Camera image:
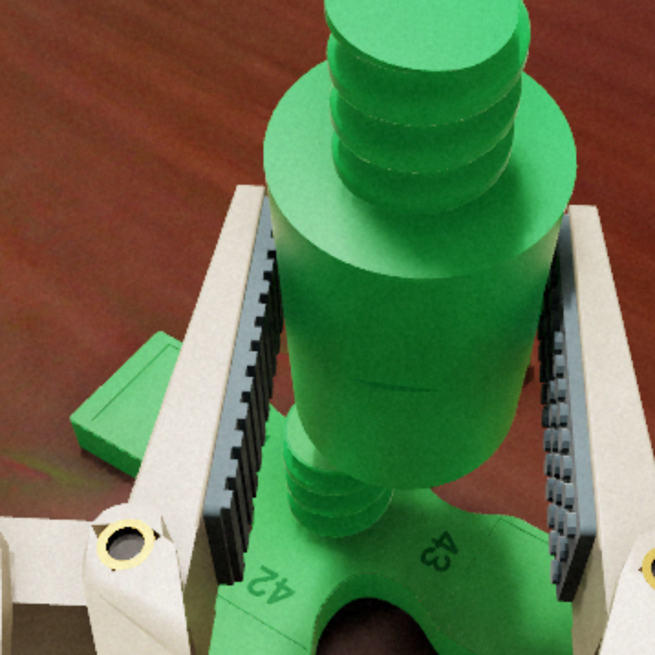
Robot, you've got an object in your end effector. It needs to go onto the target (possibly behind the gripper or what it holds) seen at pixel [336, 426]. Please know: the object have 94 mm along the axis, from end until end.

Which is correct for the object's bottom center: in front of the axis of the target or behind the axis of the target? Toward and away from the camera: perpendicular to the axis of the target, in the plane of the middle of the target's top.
In front
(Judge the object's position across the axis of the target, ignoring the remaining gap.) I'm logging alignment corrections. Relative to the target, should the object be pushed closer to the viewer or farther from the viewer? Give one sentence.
It should be pushed farther from the viewer.
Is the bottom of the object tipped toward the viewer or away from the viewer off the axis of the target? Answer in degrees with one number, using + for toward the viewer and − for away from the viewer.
-9.5
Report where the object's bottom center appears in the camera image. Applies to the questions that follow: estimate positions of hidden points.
(406, 384)
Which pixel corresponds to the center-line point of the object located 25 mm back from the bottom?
(411, 314)
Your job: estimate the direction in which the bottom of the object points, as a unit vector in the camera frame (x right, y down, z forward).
[-0.05, 0.55, 0.83]
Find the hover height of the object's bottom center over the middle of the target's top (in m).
0.021
